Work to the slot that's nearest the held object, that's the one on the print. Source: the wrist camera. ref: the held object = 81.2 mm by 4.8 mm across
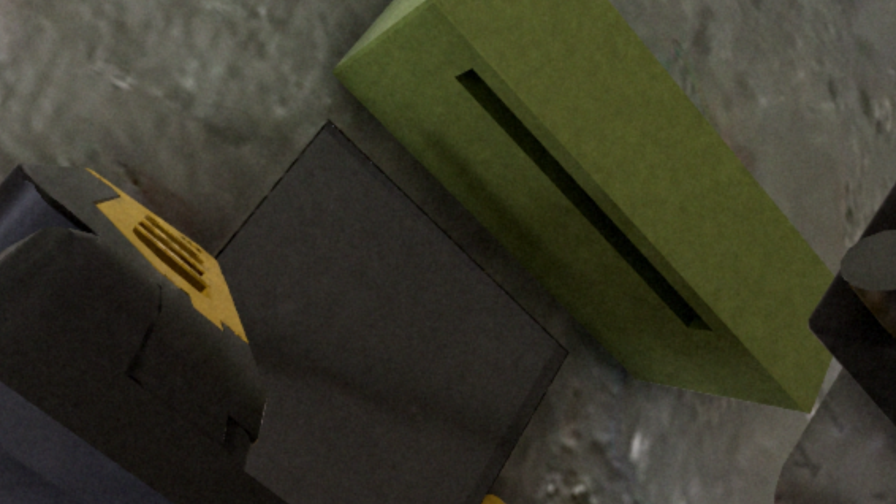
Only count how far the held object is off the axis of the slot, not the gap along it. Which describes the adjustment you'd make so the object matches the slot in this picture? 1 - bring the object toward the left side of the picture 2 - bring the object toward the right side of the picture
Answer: 2
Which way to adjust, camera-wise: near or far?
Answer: Near.
